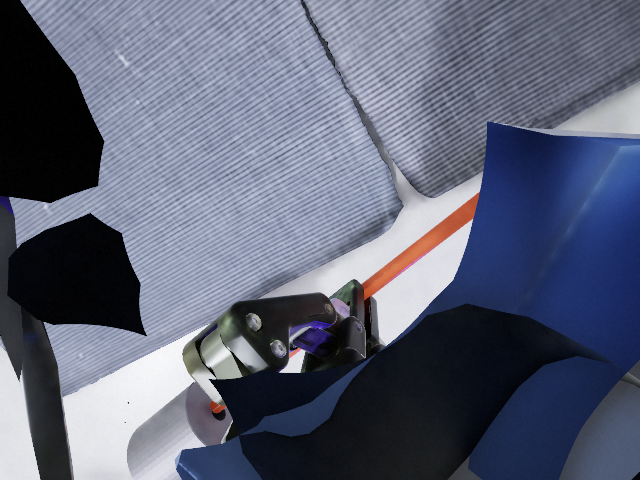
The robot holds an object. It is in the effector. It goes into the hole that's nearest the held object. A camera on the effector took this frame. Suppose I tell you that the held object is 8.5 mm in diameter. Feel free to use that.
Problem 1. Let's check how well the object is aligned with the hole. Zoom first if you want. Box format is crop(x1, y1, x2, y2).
crop(160, 360, 260, 460)
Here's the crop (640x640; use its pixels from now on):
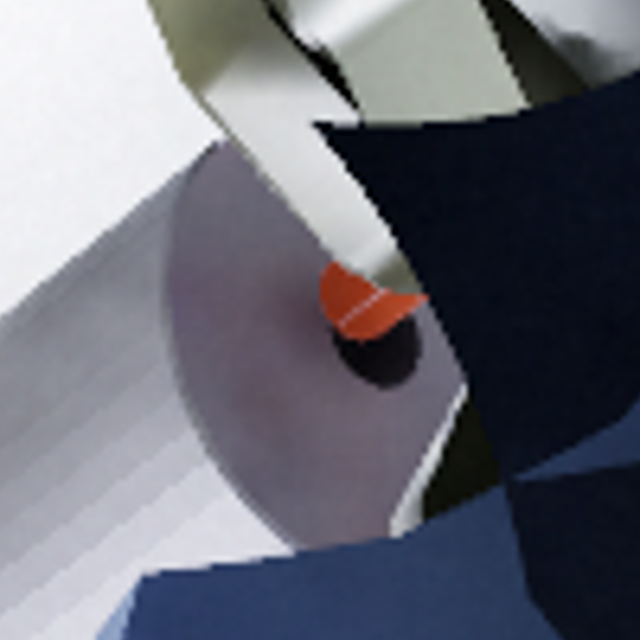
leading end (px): (353, 299)
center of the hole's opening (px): (375, 332)
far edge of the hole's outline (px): (408, 306)
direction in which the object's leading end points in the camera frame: [-0.73, 0.62, 0.29]
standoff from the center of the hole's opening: 1 mm
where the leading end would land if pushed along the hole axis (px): (343, 306)
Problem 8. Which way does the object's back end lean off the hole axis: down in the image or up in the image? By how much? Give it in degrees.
0 degrees
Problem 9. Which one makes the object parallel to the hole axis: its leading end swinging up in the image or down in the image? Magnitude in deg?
0 degrees
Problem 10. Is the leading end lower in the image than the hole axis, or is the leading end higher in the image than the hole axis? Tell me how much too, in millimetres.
4 mm higher
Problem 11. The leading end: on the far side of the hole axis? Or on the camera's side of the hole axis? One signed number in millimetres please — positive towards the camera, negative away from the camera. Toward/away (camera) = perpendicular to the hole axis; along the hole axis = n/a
2
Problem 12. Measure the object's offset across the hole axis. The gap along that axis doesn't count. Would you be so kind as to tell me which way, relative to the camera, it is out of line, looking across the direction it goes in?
Toward the camera
